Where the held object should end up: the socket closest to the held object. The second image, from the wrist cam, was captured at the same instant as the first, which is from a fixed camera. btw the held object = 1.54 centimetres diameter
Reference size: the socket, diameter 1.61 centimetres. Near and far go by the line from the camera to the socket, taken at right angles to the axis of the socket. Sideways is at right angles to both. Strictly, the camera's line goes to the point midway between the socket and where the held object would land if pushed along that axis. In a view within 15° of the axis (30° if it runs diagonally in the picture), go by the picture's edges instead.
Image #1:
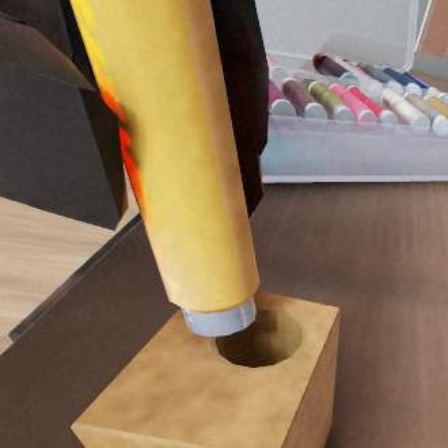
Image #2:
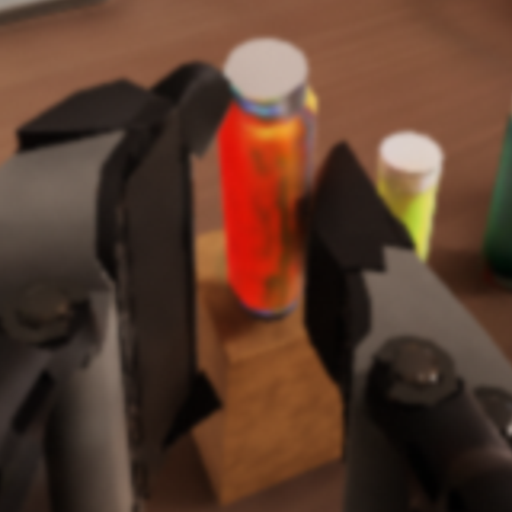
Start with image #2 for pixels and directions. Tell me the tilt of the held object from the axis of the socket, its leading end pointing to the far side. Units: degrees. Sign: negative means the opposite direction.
10

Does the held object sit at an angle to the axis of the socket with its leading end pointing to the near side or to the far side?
far side

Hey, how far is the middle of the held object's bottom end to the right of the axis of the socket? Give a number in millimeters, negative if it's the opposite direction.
2.6

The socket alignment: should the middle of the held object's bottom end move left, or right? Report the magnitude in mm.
left, 2.6 mm

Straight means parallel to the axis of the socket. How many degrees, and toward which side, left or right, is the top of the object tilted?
3 degrees, left

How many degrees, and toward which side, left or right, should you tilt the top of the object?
3 degrees, right

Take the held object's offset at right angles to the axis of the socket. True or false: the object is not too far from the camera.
True

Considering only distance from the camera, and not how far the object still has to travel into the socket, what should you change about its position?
Move it farther from the camera
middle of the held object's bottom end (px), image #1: (223, 318)
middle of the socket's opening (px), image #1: (261, 336)
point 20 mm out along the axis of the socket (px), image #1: (251, 253)
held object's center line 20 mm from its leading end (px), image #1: (198, 220)
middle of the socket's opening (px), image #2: (257, 267)
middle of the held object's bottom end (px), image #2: (268, 293)
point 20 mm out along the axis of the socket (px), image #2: (263, 195)
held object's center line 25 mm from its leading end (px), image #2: (267, 219)
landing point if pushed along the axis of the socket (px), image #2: (268, 298)
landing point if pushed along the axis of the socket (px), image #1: (224, 324)

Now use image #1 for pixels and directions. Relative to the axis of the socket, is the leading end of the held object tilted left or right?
right

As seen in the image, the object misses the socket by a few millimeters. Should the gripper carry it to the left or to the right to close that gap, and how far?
To the right, 6.2 mm

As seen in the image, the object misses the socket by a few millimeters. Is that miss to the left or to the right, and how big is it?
To the left, 6.2 mm
